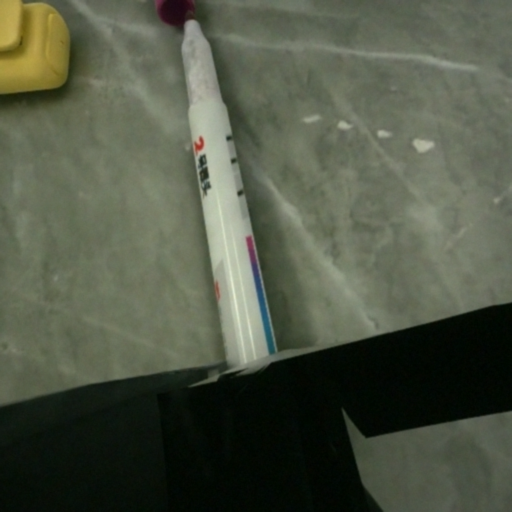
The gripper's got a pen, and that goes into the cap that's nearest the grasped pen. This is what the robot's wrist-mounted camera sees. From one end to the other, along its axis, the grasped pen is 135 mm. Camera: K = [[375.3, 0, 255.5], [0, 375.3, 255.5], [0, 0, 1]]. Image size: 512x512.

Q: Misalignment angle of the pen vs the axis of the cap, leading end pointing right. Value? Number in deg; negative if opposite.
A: 0.9

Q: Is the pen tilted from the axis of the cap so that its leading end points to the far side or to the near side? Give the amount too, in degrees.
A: far side, 8.3 deg

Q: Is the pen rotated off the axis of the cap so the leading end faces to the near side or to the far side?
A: far side
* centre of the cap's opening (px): (176, 11)
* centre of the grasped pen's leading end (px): (189, 12)
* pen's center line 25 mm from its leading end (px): (201, 80)
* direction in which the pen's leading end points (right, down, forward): [-0.19, -0.93, 0.31]
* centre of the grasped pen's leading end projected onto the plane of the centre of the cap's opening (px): (188, 9)
